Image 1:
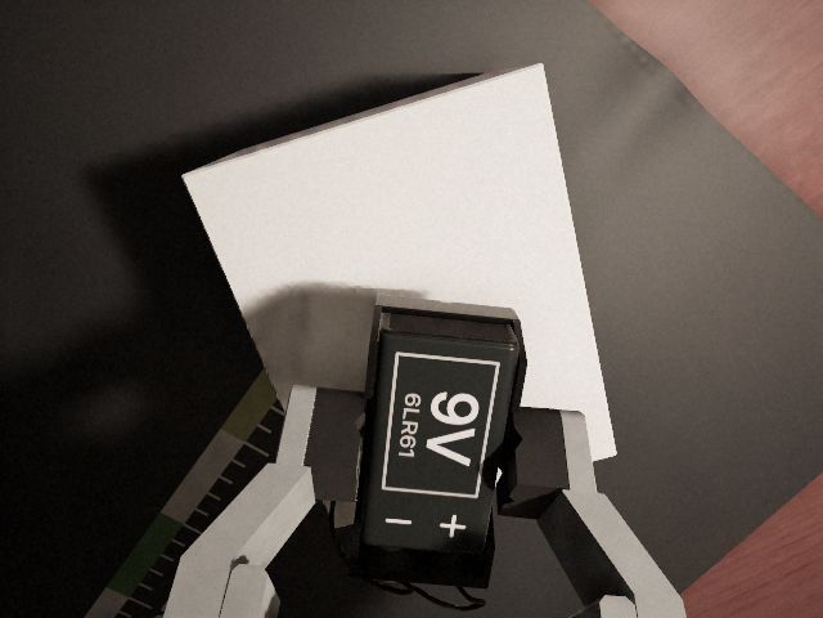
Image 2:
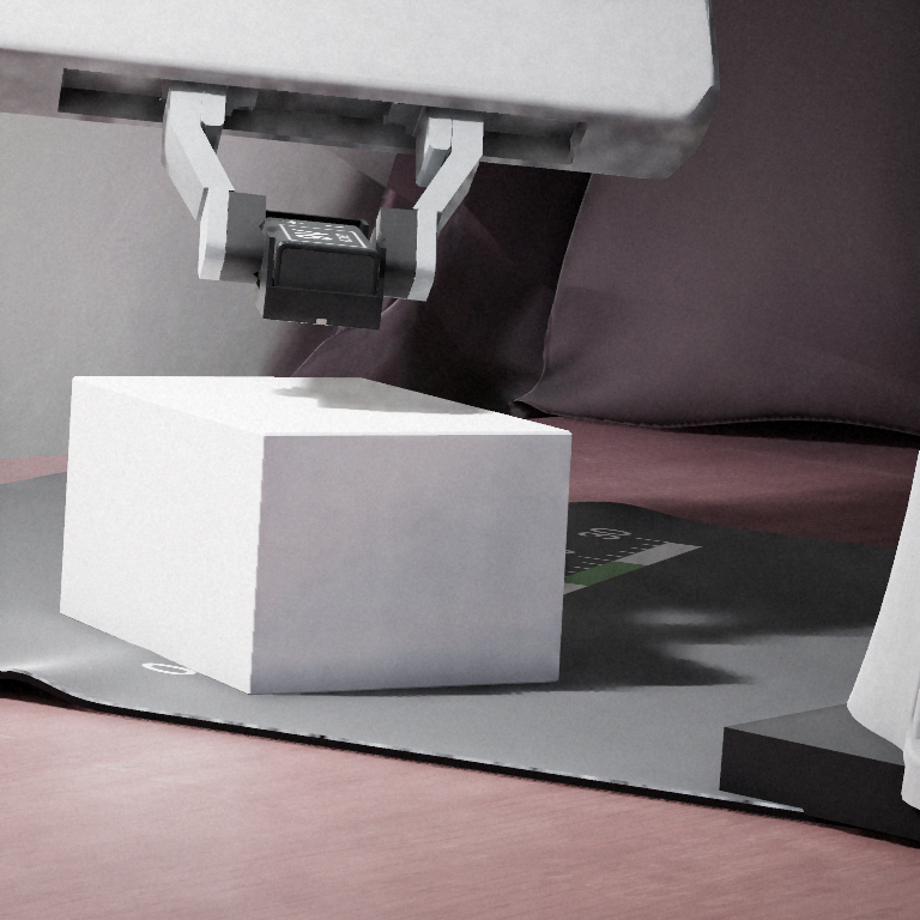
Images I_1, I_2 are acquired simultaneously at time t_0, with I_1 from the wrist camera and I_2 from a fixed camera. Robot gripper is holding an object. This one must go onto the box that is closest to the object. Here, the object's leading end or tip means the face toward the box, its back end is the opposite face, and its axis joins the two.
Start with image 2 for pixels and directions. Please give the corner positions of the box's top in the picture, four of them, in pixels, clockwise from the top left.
(70, 375), (362, 377), (574, 432), (262, 432)
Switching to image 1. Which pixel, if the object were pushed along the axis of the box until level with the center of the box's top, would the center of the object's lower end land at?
(424, 370)
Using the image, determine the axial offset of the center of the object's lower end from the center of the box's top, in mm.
22.6
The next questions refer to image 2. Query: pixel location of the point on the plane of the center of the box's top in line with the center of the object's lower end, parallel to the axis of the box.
(304, 397)
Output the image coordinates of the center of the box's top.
(316, 402)
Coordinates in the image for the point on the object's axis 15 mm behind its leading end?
(317, 248)
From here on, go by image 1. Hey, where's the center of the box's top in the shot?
(423, 331)
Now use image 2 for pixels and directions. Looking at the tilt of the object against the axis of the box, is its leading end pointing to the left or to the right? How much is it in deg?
2.6 degrees left
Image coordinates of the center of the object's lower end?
(310, 307)
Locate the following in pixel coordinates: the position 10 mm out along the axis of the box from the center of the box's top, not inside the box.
(318, 362)
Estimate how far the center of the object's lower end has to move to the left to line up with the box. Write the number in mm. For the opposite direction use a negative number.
-2.9
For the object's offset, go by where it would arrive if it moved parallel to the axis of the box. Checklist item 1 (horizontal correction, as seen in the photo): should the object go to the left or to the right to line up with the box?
Right
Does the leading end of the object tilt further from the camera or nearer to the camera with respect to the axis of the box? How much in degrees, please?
3.1 degrees further
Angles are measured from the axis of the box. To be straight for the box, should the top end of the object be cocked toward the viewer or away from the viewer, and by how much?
Away from the viewer, 3.1°
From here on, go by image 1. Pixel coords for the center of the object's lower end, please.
(430, 417)
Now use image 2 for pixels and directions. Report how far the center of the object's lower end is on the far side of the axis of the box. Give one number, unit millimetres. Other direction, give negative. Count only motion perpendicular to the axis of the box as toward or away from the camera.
10.8
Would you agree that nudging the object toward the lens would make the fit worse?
No
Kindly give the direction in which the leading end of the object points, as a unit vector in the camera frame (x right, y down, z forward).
[-0.12, 0.98, 0.18]
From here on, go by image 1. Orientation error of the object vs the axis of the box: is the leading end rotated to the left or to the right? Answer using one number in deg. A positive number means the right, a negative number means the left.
1.5
